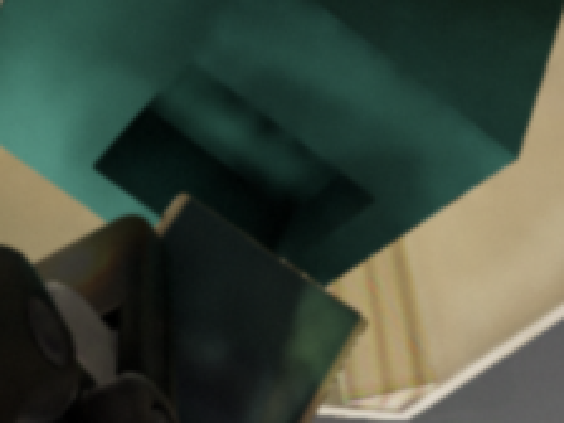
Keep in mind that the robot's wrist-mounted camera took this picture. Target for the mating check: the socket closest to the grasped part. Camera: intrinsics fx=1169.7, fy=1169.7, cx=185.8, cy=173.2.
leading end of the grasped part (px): (245, 293)
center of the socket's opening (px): (225, 182)
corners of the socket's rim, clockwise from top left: (188, 57), (377, 199), (256, 287), (90, 167)
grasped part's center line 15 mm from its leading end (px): (188, 379)
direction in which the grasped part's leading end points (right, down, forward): [0.52, -0.69, 0.50]
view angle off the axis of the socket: 51°
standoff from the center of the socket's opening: 14.7 mm
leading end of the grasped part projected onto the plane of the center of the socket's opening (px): (281, 218)
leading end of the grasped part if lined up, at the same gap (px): (186, 255)

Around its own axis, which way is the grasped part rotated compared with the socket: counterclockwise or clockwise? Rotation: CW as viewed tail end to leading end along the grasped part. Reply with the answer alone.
counterclockwise

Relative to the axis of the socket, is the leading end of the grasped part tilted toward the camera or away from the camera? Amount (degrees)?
toward, 8°

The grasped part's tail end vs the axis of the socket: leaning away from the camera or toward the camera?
away

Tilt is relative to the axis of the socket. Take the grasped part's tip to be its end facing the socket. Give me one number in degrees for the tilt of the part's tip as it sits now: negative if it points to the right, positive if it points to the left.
-7°

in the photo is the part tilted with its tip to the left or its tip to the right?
right

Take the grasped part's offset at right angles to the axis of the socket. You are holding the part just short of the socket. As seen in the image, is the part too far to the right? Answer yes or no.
Yes

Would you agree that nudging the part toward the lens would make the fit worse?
No

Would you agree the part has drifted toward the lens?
No
